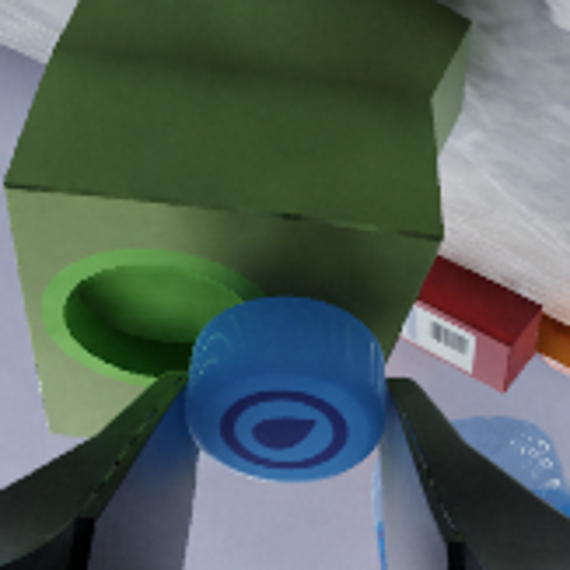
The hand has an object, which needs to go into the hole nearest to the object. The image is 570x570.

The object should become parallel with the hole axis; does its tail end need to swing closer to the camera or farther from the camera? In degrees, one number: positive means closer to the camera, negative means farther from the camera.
-10
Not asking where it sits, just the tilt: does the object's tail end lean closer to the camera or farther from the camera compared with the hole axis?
closer
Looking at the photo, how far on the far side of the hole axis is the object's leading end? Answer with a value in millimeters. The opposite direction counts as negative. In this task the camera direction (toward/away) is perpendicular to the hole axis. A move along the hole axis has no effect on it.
0.7
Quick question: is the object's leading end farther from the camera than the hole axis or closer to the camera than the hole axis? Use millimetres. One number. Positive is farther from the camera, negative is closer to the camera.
0.7
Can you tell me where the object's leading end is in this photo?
[288, 367]
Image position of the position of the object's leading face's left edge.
[192, 355]
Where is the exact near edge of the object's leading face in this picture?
[302, 297]
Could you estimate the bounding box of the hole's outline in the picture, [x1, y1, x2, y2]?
[63, 265, 257, 379]
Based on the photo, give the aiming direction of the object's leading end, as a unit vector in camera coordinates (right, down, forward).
[0.05, -0.78, 0.62]
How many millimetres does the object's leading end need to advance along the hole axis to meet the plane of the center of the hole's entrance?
5.1 mm
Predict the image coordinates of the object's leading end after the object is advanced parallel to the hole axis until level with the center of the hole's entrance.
[289, 342]
